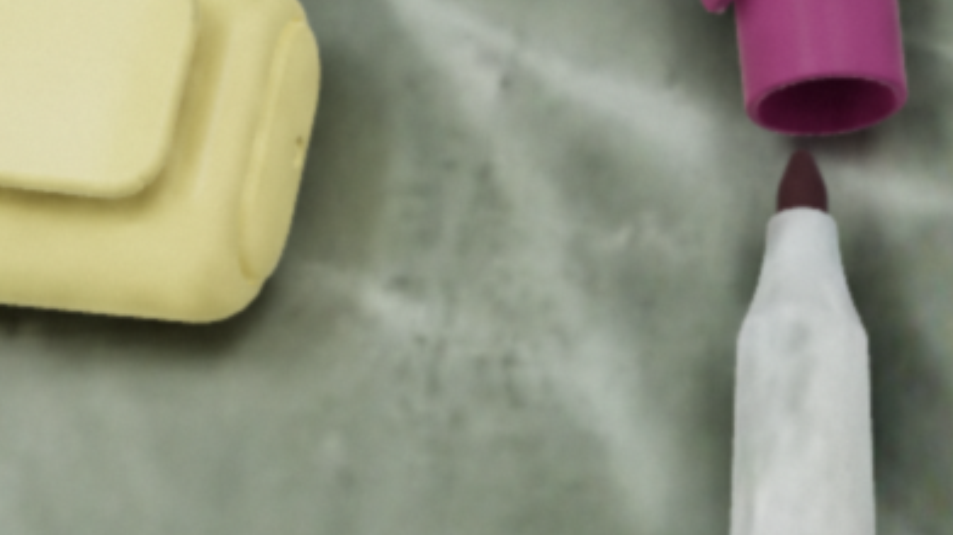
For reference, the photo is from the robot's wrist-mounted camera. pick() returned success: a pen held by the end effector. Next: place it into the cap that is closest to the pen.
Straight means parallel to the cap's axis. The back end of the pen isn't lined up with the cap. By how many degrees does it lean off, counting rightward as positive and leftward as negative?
-4.5°
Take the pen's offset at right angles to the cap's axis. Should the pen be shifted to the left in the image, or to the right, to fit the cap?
It should be shifted to the right.
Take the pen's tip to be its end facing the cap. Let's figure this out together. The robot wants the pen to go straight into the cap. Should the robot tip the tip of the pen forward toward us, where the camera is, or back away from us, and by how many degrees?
Forward toward us, 13.6 degrees.
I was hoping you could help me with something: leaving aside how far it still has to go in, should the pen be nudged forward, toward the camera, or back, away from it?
back
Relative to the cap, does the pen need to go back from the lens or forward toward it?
Back from the lens, 3.5 mm.
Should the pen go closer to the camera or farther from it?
Farther
